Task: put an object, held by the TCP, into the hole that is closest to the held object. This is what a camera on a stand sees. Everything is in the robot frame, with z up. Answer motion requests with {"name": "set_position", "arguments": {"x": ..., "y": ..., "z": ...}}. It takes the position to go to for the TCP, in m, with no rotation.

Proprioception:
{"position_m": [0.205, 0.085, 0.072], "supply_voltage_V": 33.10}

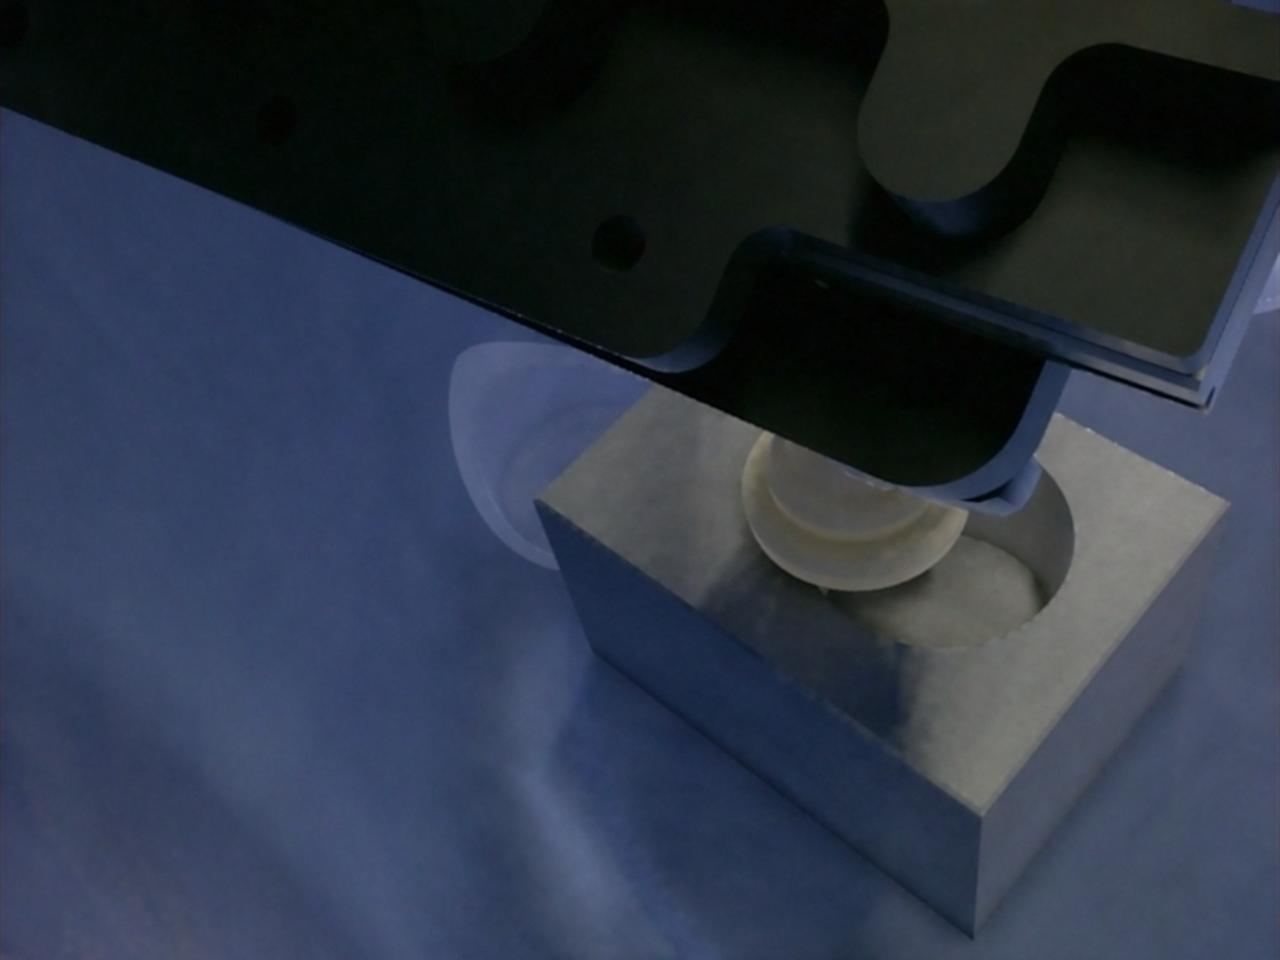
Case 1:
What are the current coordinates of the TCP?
[0.205, 0.085, 0.072]
